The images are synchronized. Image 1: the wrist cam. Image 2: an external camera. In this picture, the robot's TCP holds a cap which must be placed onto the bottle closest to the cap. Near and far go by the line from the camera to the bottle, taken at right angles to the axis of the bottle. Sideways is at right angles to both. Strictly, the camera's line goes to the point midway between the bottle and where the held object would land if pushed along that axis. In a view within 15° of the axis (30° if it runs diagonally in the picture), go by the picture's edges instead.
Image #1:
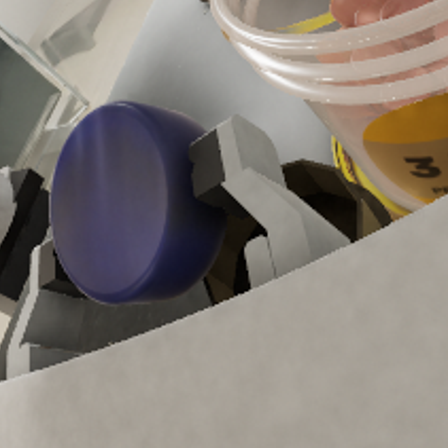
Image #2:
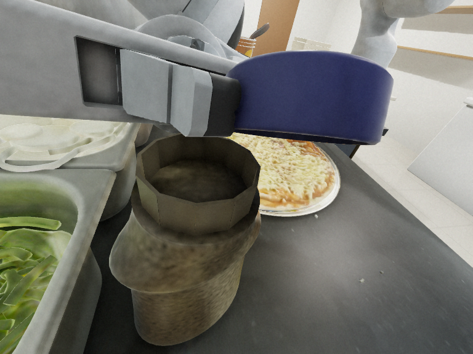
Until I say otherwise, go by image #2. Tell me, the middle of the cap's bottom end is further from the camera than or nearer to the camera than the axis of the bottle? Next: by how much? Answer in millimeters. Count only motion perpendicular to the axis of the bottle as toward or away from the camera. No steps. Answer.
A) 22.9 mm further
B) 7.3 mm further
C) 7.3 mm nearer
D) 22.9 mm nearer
B
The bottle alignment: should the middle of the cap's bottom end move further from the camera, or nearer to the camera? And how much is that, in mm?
Nearer, 7.3 mm
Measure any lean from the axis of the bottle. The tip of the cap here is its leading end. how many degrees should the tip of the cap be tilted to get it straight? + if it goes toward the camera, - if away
-27°
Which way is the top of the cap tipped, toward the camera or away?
away
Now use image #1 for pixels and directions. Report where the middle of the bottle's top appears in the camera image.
(276, 237)
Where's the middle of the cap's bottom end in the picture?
(155, 205)
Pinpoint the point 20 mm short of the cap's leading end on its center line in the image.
(101, 201)
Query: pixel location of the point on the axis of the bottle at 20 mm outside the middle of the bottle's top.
(238, 200)
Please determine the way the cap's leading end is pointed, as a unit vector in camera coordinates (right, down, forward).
[0.71, 0.13, 0.69]
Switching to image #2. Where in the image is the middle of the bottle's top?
(202, 160)
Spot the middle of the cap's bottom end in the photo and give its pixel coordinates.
(291, 137)
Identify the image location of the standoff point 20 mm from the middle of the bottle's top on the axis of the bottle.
(205, 114)
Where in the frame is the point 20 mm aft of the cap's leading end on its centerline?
(300, 83)
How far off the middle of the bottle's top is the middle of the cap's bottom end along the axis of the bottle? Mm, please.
15.6 mm
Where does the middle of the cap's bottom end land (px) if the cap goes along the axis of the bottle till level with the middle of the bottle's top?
(279, 168)
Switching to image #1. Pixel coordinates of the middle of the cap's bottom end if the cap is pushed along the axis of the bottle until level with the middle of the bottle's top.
(185, 229)
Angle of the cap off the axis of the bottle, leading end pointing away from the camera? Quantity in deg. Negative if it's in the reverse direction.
14
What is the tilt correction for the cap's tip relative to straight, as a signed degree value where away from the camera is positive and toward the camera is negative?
-14°
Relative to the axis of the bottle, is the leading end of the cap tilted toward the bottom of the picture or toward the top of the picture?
Up
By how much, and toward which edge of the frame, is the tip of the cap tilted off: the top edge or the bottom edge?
24° toward the top edge
